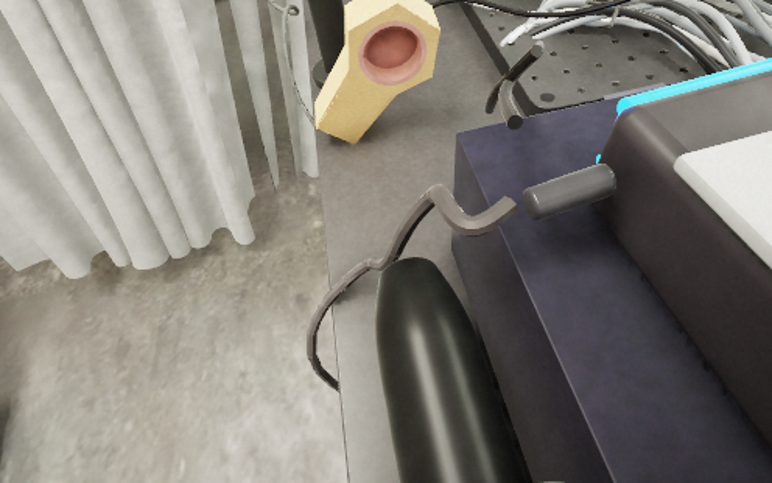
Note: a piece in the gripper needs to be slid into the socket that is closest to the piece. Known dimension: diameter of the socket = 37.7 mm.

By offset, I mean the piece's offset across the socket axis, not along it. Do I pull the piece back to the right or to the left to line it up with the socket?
right
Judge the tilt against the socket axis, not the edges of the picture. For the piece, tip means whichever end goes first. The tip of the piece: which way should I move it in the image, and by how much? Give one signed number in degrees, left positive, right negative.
-4°
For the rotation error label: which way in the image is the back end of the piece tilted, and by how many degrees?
Right, 4°
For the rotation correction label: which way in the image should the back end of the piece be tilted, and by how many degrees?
Left, 4°
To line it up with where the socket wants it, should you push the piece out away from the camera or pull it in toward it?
Pull in
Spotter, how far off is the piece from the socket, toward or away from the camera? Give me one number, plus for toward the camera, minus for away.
-3 mm
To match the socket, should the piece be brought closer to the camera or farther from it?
Closer
